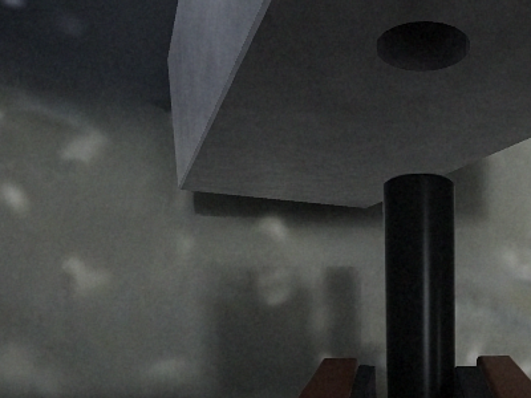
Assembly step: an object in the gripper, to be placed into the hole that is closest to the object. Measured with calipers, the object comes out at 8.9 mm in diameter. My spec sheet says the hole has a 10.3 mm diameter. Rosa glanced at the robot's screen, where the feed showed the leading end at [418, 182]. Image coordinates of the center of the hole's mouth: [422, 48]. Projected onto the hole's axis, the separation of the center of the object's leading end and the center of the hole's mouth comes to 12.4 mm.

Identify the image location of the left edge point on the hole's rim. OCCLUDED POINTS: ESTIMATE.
[375, 49]
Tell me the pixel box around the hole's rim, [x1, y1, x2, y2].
[375, 21, 470, 71]
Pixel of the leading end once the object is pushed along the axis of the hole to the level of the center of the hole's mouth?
[417, 74]
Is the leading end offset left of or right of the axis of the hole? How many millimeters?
left, 0.7 mm
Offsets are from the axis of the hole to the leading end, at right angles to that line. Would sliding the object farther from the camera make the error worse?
Yes
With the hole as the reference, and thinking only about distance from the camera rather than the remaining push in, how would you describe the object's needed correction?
Closer to the camera
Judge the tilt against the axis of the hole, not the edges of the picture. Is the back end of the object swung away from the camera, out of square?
No
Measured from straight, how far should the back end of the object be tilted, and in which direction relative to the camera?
2°, away from the camera
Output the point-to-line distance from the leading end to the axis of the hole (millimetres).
5.9 mm
